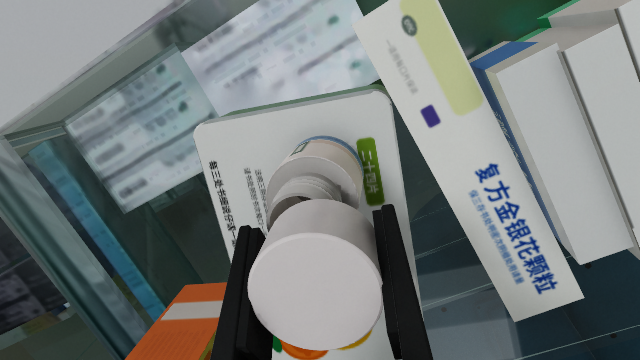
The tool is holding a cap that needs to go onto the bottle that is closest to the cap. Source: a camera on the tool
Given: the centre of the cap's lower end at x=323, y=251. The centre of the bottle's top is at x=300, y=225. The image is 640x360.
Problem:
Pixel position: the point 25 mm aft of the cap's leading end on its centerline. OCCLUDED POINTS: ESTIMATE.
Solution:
x=315, y=293

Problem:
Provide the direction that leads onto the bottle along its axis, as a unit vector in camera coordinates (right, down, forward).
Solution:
[0.15, -0.33, 0.93]

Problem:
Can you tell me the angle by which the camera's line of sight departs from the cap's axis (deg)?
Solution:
30 deg

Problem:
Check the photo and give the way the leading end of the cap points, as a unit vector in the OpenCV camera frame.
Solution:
[0.10, -0.32, 0.94]

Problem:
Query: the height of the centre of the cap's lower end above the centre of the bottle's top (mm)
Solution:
8 mm

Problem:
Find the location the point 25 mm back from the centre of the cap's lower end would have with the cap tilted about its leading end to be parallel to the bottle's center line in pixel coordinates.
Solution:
x=310, y=293

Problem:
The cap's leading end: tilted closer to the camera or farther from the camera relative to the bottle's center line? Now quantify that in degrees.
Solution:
farther, 1 deg

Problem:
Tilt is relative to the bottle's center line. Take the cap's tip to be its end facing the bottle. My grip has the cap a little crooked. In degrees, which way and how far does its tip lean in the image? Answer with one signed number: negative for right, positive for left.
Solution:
3°

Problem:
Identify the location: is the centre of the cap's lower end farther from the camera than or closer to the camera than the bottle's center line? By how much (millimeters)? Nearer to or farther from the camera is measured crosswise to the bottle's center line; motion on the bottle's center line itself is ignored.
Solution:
farther, 2 mm
